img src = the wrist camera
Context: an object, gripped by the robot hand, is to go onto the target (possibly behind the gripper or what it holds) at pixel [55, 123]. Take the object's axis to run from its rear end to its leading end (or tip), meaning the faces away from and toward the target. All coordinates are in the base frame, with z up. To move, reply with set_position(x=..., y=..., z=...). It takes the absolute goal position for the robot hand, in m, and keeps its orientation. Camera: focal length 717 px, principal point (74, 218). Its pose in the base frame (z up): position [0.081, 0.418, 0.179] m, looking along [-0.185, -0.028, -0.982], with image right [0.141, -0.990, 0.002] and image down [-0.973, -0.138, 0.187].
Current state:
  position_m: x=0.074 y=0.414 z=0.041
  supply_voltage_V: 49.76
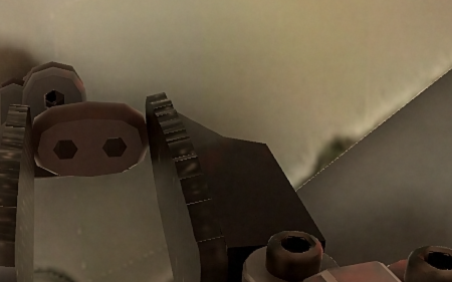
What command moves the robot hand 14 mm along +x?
set_position(x=0.088, y=0.414, z=0.041)
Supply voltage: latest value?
49.76 V
